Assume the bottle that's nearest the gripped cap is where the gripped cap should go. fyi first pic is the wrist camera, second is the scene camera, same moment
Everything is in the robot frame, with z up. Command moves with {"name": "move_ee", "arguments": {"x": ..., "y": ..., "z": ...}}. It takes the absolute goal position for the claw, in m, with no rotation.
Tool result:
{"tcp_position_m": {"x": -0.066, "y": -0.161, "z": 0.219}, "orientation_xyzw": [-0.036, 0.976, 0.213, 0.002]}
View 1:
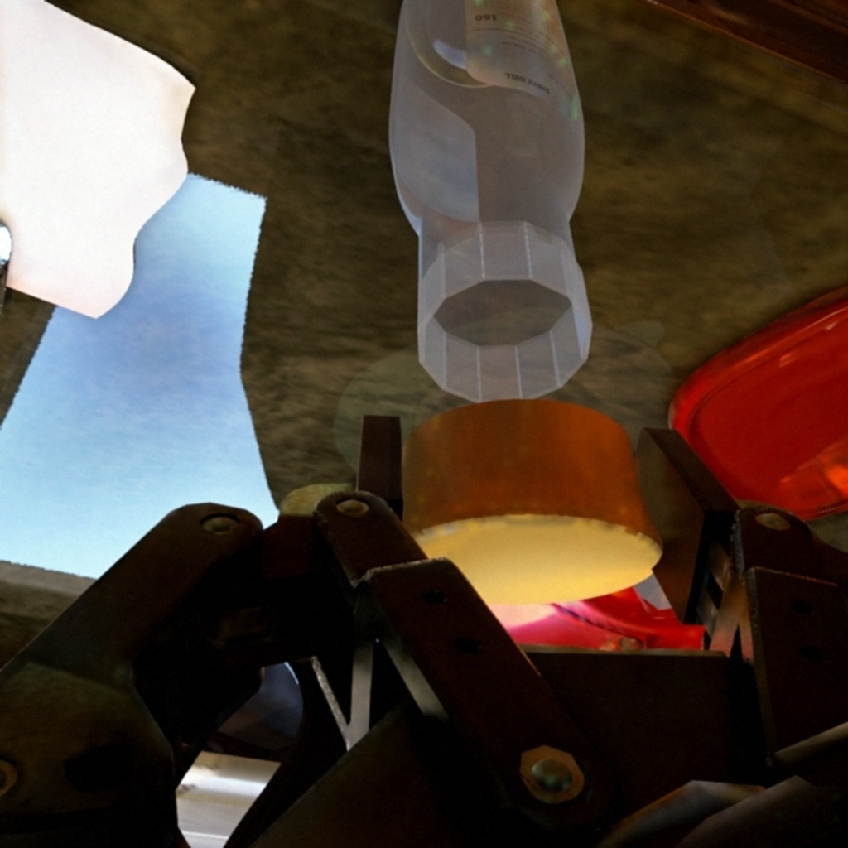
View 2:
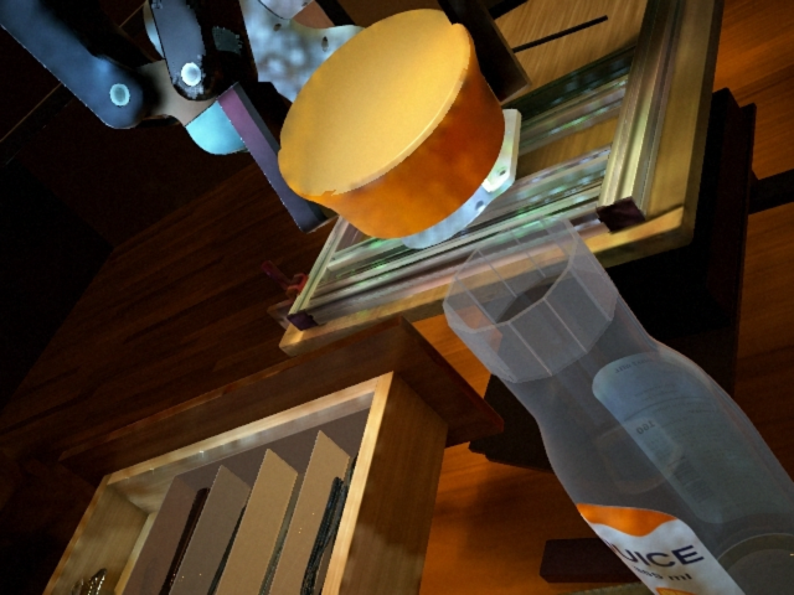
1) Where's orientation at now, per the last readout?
[-0.036, 0.976, 0.213, 0.002]

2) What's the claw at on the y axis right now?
-0.161
